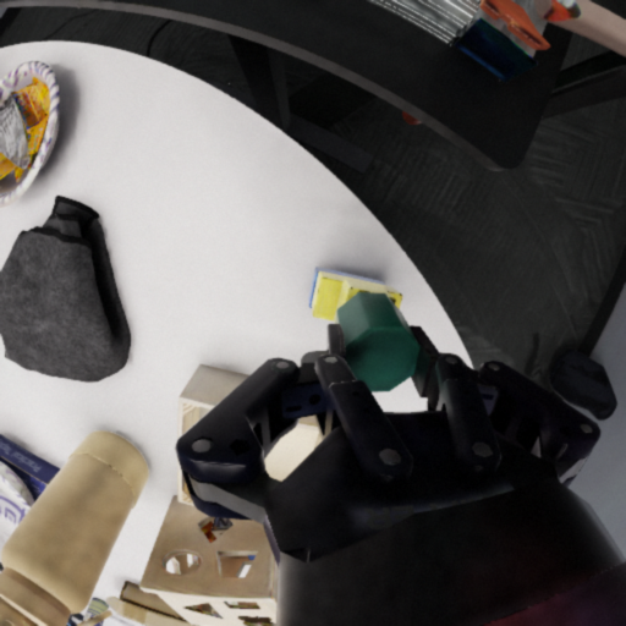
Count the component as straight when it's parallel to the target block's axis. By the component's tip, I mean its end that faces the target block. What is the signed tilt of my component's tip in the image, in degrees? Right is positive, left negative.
2°

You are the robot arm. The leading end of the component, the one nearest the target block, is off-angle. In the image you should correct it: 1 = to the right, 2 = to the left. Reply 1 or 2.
2

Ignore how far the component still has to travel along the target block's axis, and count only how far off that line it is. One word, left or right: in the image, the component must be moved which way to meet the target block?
right

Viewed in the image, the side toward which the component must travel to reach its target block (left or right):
Right

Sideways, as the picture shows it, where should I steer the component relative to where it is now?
Further right

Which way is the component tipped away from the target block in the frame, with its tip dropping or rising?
rising
